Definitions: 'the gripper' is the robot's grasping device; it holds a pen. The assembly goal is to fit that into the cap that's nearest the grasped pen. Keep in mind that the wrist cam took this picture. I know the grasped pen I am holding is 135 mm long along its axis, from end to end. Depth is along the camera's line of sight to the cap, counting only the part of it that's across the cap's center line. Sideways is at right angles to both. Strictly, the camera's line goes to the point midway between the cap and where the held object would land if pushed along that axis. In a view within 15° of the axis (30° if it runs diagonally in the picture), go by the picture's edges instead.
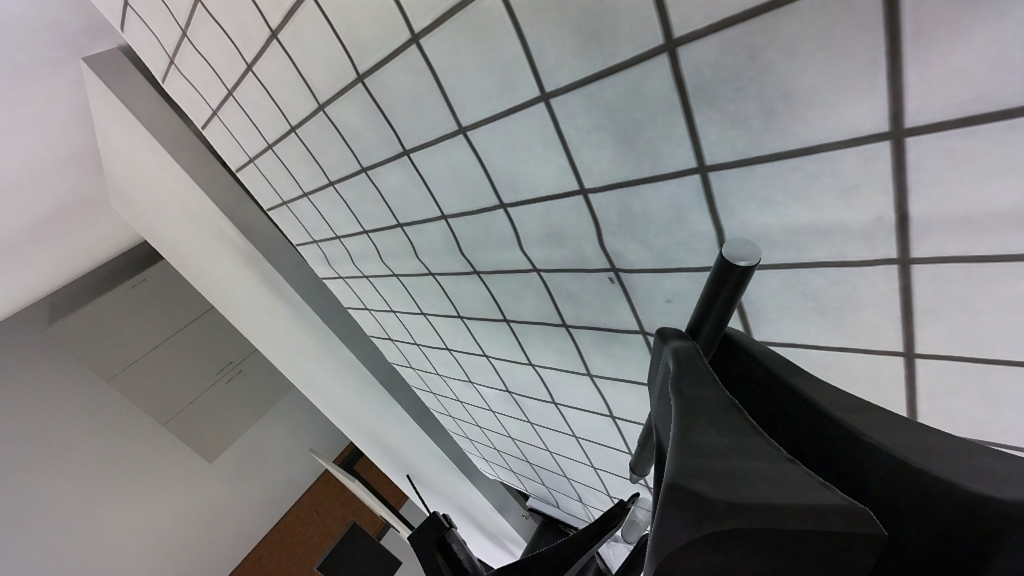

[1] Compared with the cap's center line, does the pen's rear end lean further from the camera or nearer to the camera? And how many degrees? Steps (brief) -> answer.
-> Leading end at (633, 480)
50 mm back along its center line: (657, 429)
If it were straight, that would be at (656, 430)
The difference has a component of 2.1 px further from the camera
At about 2.55 px/mm, that's 2.1 / 2.55 = 0.8 mm
Its rear end leans asin(0.8 / 50) = 1° that way, so its leading end points nearer to the camera
Answer: 1 degree further
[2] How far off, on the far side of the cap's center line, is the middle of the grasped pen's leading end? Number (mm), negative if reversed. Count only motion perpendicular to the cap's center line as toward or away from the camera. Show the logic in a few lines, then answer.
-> Leading end at (633, 480), cap at (644, 509)
Gap along the axis ≈ 6.8 mm
Pushed straight in, it lands at (631, 485)
Its miss has a component of 11.8 px further from the camera
Scale that way ≈ 2.22 px/mm
Offset = 11.8 / 2.22 = 5.3 mm
Answer: 5.3
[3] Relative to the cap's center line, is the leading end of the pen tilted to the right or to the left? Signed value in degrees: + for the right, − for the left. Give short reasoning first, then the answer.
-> Leading end at (633, 480)
50 mm back along its center line: (657, 429)
If it were straight, that would be at (656, 430)
The difference has a component of 0.4 px to the right
At about 3.15 px/mm, that's 0.4 / 3.15 = 0.1 mm
Its rear end leans asin(0.1 / 50) = 0° that way
Answer: 0
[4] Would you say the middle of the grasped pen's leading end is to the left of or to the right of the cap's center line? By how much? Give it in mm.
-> 9.2 mm left
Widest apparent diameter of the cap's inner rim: 24 px
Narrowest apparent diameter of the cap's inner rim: 20 px
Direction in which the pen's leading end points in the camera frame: [0.04, 0.68, 0.73]
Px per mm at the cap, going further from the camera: 2.3
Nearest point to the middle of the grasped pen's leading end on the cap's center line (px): (647, 504)
